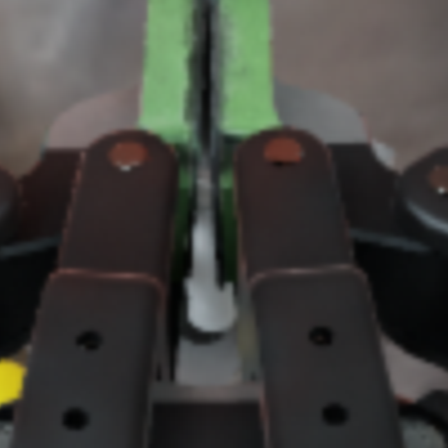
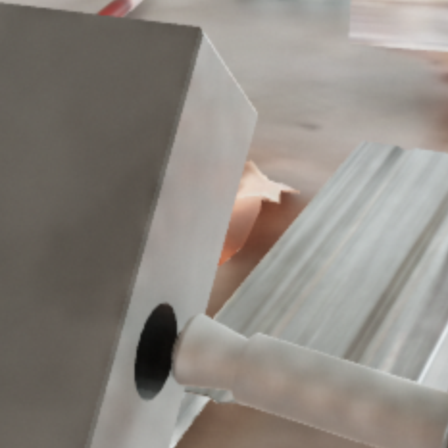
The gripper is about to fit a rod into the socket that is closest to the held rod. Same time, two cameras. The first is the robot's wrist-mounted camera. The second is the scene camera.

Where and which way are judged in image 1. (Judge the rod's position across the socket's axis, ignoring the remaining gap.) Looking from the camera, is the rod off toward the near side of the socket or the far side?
Near side
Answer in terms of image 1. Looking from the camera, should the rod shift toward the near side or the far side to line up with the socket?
Far side
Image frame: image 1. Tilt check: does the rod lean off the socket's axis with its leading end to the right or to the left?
right
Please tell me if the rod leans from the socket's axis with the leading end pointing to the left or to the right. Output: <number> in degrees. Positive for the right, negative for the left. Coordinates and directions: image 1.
+4
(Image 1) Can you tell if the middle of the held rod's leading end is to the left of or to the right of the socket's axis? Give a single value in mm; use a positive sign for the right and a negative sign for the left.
+2.1
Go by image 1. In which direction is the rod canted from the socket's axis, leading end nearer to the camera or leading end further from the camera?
nearer
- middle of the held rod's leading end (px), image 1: (212, 317)
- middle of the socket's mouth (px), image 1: (202, 316)
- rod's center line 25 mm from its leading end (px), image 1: (211, 240)
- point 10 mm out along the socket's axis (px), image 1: (204, 293)
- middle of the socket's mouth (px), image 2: (156, 351)
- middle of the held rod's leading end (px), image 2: (177, 345)
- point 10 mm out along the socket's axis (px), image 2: (224, 366)
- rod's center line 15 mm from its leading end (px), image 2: (283, 378)
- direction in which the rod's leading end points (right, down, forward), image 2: [-0.93, -0.30, 0.21]
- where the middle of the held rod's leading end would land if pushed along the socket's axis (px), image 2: (151, 339)
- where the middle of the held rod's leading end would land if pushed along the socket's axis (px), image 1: (211, 326)
